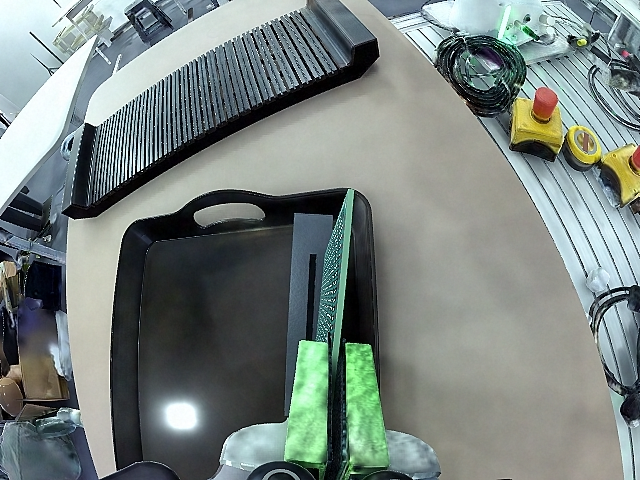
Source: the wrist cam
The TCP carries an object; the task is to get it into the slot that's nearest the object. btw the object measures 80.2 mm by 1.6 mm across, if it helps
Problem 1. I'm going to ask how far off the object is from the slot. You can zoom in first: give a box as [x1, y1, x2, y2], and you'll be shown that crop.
[250, 190, 500, 440]
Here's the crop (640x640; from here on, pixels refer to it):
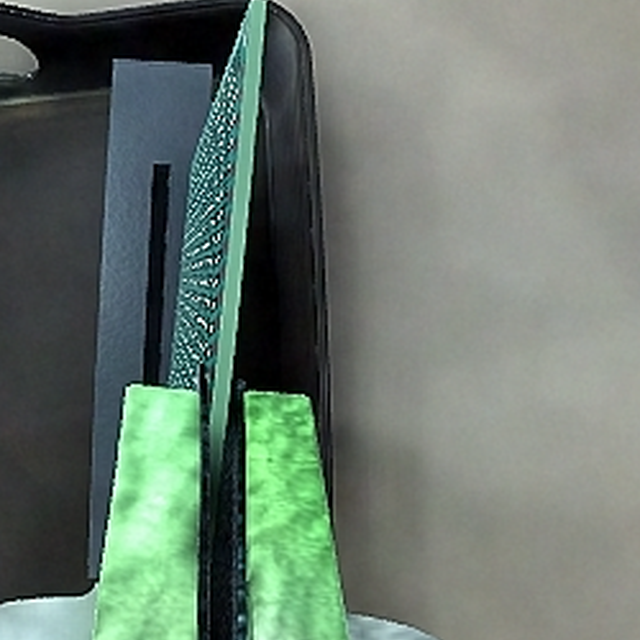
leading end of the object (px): [177, 327]
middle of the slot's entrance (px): [154, 331]
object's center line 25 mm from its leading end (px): [181, 334]
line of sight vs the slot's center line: 3.2°
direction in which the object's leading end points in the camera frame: [-0.04, 0.19, 0.98]
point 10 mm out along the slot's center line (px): [154, 333]
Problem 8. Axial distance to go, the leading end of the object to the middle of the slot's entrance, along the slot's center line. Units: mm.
Unclear from nearly end-on: roughly 0 to 12 mm. A side view would settle it.
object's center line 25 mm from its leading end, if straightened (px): [183, 332]
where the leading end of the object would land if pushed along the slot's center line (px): [177, 326]
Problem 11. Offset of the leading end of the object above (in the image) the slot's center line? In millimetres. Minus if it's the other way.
1
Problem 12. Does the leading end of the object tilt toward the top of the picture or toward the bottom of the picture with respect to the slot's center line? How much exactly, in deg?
up, 0.7°
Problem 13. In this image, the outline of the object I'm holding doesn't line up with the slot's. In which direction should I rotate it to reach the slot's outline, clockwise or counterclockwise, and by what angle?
Counterclockwise, 3.4°.
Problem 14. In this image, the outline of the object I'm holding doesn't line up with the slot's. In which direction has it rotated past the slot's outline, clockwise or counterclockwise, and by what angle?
Clockwise, 3.4°.
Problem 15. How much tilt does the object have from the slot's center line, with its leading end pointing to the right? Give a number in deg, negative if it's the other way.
0.9
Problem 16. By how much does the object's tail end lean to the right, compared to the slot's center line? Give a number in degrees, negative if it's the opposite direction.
-0.9
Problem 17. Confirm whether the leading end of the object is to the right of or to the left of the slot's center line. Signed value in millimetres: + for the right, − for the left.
6
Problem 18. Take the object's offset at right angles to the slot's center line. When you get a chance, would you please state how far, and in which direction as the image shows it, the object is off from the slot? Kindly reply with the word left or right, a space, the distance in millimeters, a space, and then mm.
right 6 mm
